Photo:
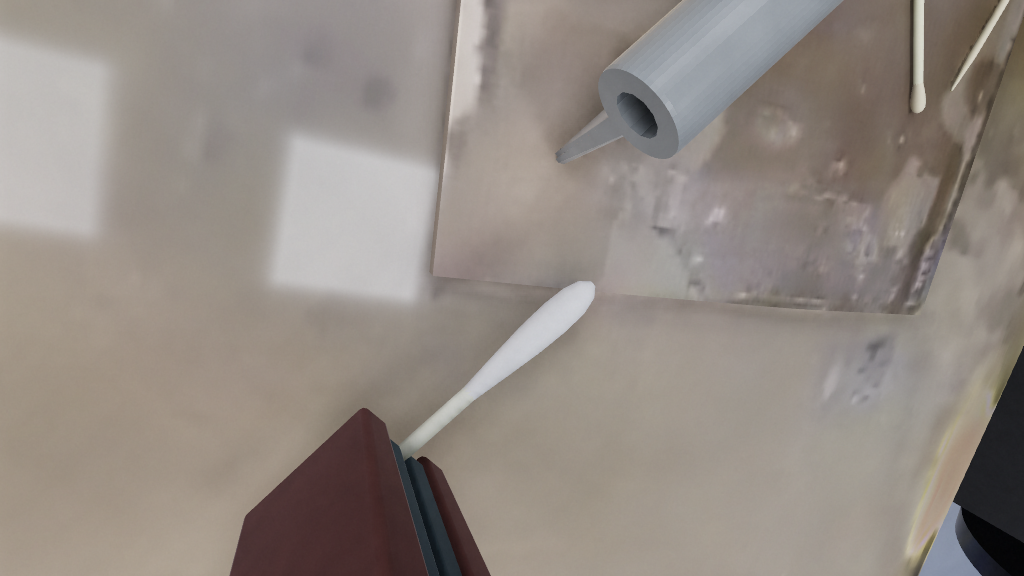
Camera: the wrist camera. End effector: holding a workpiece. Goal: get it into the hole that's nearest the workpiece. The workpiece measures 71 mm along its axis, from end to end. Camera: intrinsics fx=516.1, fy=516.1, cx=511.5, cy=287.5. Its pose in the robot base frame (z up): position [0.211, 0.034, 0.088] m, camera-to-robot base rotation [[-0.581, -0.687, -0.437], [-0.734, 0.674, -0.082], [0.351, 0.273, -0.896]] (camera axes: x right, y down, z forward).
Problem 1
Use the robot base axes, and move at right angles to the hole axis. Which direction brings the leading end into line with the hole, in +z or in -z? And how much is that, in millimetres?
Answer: 7.3 mm +z
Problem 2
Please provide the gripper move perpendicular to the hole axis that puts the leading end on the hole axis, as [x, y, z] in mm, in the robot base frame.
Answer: [16.8, 0.0, 7.3]
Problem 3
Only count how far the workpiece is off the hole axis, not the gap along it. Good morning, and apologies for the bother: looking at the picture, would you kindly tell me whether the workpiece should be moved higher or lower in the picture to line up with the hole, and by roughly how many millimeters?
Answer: Higher, by 11.6 mm
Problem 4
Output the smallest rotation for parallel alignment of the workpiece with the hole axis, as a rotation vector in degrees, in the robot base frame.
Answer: [3, 0, 0]
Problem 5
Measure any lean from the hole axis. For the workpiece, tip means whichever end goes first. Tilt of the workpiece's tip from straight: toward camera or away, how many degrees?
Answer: Toward, 2°
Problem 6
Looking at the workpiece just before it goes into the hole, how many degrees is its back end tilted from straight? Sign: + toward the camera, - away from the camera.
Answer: -2°
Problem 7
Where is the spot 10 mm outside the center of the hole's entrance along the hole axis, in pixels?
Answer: (572, 173)
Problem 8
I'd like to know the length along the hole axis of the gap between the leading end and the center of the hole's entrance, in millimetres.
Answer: 13.9
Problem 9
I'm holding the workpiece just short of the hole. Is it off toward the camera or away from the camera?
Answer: It's off away from the camera.
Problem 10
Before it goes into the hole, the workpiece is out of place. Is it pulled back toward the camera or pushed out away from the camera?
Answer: Pushed out
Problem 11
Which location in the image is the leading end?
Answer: (592, 283)
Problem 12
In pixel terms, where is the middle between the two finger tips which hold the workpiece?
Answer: (350, 507)
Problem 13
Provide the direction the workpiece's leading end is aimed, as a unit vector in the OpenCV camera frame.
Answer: [0.75, -0.66, 0.04]
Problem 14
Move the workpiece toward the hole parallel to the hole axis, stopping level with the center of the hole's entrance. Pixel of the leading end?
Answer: (664, 217)
